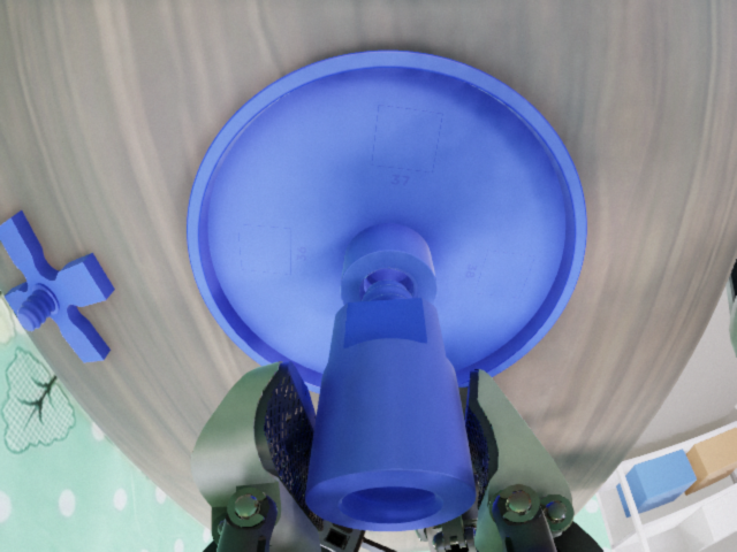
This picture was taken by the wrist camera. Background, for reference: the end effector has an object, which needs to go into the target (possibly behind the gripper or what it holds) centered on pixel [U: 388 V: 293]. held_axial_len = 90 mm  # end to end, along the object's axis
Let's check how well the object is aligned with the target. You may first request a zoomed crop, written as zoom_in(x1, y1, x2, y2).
zoom_in(180, 200, 510, 530)
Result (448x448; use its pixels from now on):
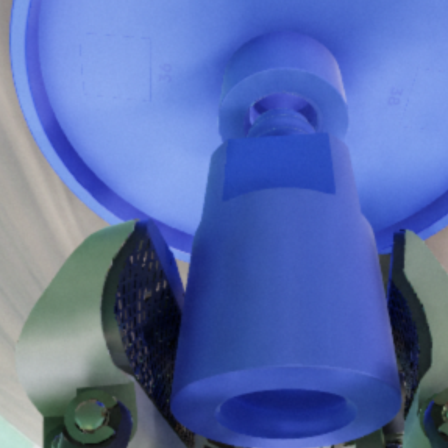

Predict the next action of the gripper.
Shift the object 5 mm further from the camera. Then push it straight in.

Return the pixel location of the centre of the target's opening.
(283, 126)

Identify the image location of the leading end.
(281, 129)

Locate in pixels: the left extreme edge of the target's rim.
(243, 127)

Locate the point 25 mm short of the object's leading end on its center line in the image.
(282, 183)

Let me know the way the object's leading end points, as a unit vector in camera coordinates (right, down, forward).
[0.02, -0.55, 0.84]

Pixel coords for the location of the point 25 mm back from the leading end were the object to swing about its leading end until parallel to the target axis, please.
(282, 184)

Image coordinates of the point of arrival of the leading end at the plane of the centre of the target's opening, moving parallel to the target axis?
(280, 112)

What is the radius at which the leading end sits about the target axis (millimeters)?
5 mm
